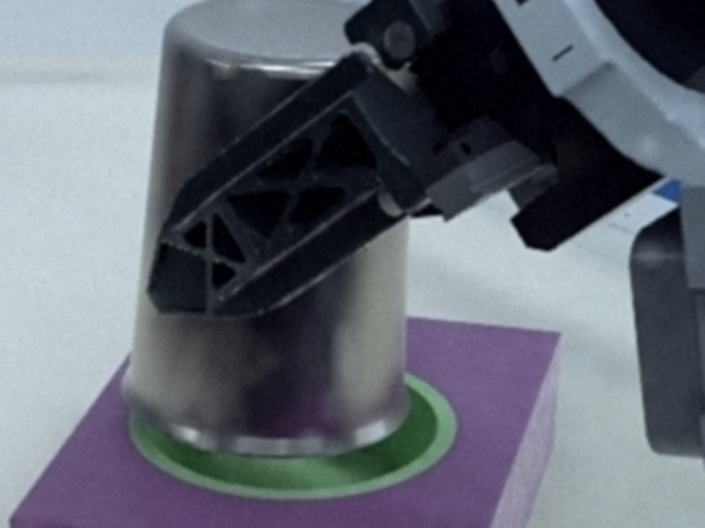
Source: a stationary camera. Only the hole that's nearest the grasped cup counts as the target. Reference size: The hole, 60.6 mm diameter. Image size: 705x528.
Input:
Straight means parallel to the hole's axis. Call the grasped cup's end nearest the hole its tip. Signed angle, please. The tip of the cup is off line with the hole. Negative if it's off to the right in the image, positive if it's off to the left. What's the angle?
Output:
3°
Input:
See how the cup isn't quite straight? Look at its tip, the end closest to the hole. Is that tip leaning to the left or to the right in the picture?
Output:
Left
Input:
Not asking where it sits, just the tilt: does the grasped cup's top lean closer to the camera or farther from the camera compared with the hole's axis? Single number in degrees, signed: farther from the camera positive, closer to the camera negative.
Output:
1
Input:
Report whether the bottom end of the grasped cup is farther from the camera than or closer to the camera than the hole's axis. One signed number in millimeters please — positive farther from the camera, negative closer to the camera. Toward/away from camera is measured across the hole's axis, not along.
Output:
0.7
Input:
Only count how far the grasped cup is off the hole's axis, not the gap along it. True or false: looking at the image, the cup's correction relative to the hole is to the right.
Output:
True
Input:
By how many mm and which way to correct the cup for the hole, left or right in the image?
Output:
5.5 mm right
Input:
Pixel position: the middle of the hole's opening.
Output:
(291, 420)
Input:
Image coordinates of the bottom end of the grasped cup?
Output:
(265, 393)
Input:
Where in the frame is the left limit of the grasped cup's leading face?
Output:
(121, 385)
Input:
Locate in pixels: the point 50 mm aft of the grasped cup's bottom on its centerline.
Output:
(280, 165)
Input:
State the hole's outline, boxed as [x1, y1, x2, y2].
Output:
[146, 358, 437, 490]
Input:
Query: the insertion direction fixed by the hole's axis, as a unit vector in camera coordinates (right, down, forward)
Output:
[0.02, 0.88, 0.47]
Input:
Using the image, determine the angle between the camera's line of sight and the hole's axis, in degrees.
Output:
63°
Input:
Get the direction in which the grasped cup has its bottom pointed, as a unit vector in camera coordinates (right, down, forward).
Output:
[-0.04, 0.88, 0.47]
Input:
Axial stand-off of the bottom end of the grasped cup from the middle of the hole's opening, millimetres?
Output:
5.9 mm
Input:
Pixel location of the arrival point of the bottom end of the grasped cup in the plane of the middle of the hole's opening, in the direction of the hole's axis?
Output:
(265, 419)
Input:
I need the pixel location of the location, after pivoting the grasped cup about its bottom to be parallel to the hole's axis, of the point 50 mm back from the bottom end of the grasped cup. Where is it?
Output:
(266, 165)
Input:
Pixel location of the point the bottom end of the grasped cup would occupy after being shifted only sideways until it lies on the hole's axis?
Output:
(292, 395)
